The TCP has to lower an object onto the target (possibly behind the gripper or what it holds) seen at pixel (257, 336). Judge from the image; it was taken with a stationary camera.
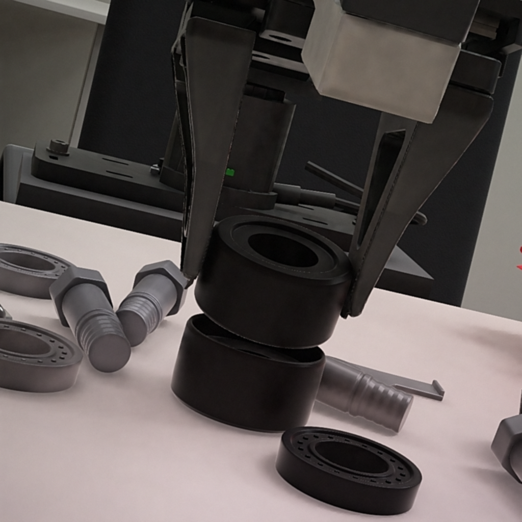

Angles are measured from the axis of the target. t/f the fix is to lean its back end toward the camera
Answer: false
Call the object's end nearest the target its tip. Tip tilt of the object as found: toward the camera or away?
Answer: As found, the tip is tilted 11° away from the camera.
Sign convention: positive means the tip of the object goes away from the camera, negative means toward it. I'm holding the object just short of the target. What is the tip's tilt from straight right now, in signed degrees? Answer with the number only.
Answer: 11
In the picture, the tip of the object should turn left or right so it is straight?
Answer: right
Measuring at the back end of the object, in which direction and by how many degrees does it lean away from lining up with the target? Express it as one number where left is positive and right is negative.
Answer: -2°
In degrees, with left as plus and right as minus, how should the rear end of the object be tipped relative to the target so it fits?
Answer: +2°
